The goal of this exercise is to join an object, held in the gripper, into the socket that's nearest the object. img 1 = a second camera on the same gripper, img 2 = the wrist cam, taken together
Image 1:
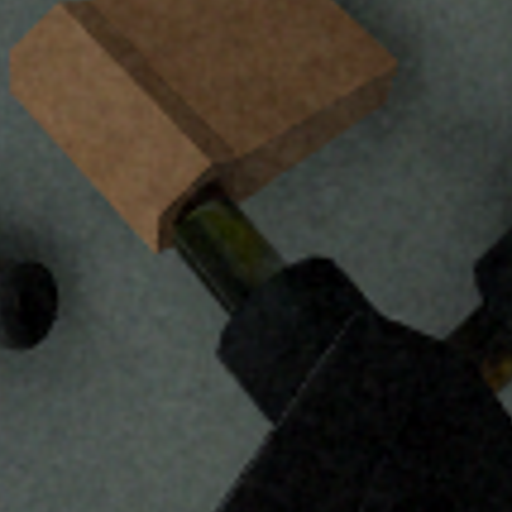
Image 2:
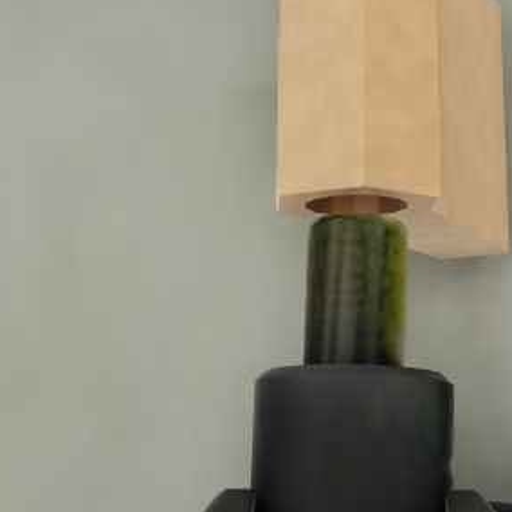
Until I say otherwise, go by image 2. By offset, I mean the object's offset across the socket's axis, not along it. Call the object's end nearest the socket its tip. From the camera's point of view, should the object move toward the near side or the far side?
Toward the far side.

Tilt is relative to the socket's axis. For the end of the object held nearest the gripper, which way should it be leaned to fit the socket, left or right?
right

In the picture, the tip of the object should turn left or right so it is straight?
left

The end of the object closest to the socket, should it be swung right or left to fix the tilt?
It should be swung left.
